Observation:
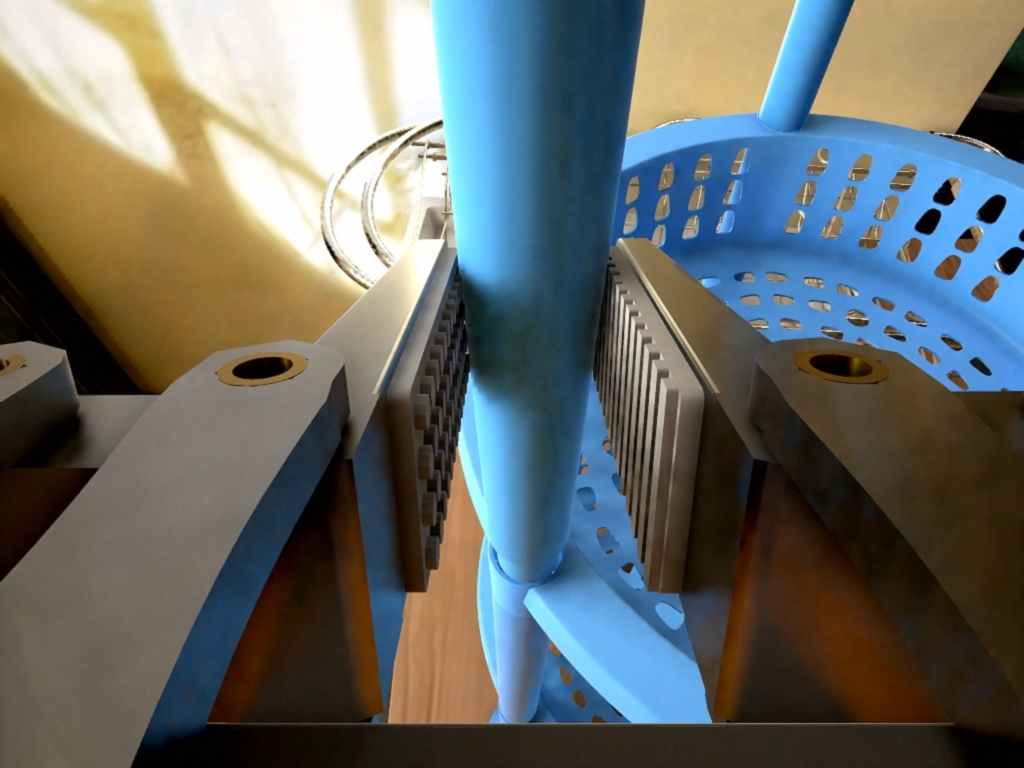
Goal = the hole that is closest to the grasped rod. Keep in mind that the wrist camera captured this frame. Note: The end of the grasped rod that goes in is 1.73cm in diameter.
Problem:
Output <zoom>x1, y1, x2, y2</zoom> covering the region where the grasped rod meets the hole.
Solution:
<zoom>430, 440, 600, 610</zoom>
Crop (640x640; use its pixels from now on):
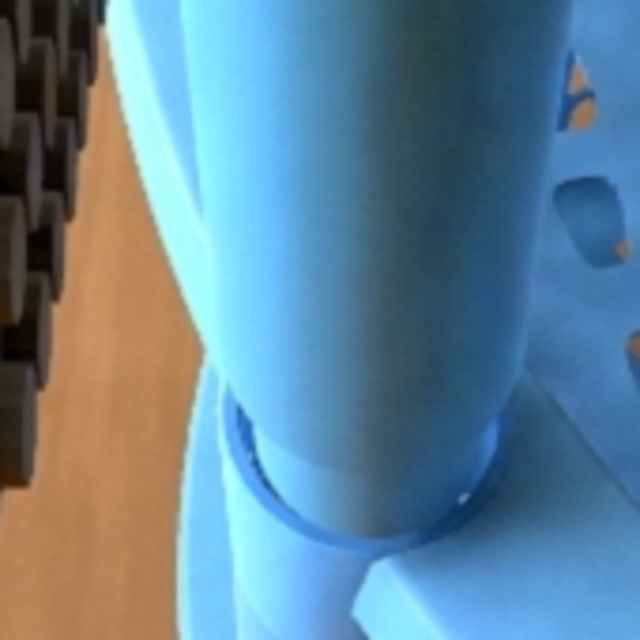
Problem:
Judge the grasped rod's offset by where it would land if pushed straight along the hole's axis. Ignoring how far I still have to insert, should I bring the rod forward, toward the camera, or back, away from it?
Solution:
I should bring it back.
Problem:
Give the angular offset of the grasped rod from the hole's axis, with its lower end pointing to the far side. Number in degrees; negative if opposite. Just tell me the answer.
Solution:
0
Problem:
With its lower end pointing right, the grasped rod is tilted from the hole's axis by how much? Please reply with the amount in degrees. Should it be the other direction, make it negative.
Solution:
1
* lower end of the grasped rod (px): [369, 428]
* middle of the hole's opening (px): [369, 407]
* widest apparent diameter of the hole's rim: 257 px
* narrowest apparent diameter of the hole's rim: 244 px
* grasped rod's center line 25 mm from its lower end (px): [372, 286]
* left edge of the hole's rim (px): [240, 397]
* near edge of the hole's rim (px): [361, 533]
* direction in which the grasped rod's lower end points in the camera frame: [0.01, 0.58, 0.81]
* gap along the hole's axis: 1.4 mm
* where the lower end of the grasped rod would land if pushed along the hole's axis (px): [369, 435]
